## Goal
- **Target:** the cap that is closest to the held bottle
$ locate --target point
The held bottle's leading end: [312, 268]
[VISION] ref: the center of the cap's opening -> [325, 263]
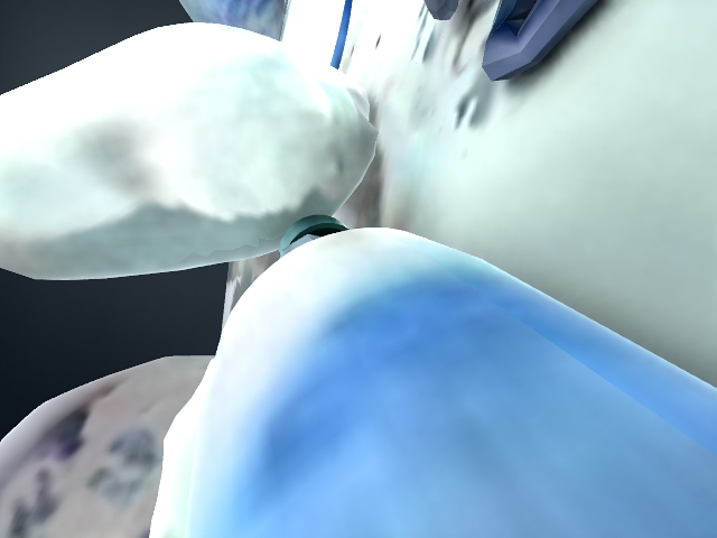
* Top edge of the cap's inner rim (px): [323, 227]
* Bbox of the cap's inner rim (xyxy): [287, 227, 360, 296]
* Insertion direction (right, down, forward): [-0.36, -0.39, 0.85]
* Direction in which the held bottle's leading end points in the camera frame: [-0.35, -0.40, 0.85]
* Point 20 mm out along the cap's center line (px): [340, 284]
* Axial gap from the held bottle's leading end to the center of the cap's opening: 3.0 mm
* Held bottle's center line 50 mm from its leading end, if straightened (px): [358, 345]
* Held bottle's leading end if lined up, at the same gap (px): [327, 266]
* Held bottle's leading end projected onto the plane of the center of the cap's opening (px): [310, 265]
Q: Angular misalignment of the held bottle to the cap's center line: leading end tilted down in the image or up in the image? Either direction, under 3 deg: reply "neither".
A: neither
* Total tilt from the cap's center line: 1 deg
